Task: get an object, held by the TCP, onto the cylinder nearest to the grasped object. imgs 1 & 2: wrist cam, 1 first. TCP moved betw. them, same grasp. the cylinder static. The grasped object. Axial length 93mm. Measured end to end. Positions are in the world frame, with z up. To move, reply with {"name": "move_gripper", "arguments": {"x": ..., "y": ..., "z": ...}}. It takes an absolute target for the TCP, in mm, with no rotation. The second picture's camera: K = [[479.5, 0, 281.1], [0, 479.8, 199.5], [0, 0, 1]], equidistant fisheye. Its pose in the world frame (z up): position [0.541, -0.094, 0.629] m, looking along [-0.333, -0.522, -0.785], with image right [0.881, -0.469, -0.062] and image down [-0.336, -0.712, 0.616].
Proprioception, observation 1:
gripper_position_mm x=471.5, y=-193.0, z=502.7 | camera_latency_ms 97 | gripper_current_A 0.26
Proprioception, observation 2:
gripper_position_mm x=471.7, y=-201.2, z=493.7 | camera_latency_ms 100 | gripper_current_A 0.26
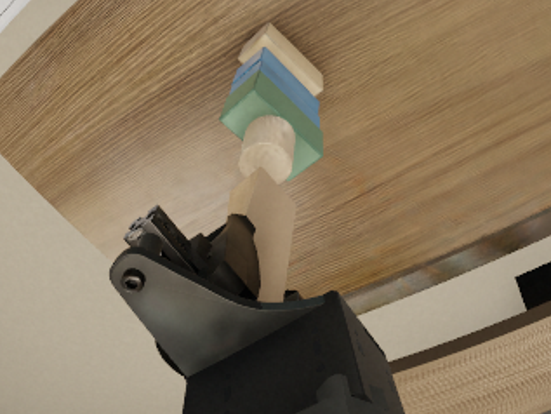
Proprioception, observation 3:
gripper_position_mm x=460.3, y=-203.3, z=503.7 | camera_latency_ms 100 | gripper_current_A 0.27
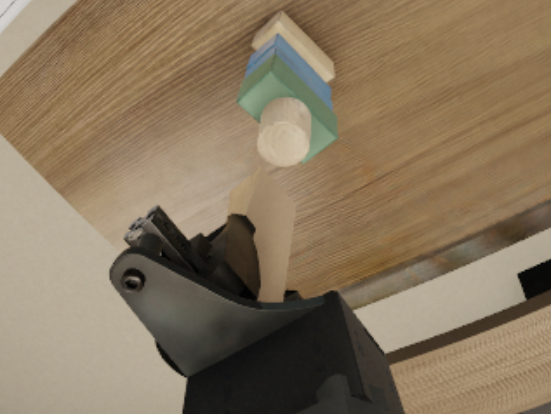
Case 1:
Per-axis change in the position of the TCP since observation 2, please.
x=-11.4, y=-2.1, z=10.0
